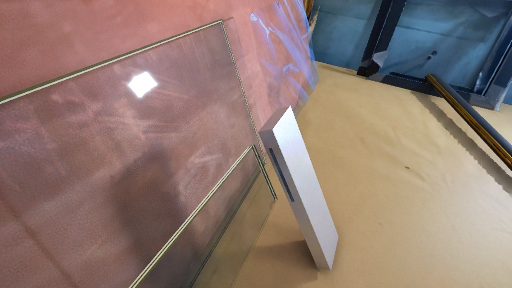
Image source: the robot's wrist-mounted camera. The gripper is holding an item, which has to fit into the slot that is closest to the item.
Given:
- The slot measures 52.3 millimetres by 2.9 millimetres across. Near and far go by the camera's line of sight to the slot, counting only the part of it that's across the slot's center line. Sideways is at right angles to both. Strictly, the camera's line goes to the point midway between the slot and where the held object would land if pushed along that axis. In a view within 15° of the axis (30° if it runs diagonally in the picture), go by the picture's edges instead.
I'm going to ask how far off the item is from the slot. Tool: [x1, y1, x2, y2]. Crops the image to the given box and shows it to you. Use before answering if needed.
[120, 58, 350, 288]
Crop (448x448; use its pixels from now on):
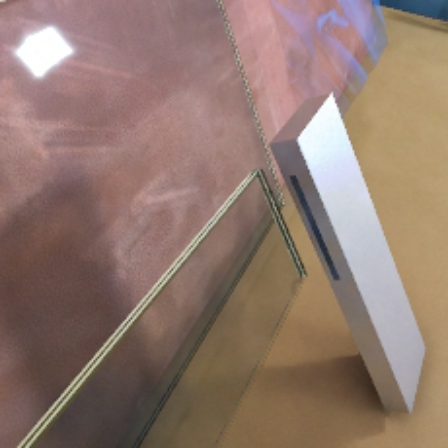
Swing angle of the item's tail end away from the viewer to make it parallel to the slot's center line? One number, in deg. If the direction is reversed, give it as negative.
1
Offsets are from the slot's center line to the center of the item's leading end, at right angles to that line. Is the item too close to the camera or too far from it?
Too close
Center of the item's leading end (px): (283, 222)
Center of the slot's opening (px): (316, 230)
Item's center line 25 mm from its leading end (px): (256, 265)
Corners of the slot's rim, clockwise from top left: (289, 176), (295, 175), (340, 280), (334, 280)
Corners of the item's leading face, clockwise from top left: (257, 167), (261, 166), (308, 272), (304, 272)
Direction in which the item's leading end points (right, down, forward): [0.41, -0.51, 0.75]
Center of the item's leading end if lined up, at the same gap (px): (308, 243)
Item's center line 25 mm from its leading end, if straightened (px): (256, 266)
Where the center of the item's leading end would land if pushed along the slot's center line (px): (291, 210)
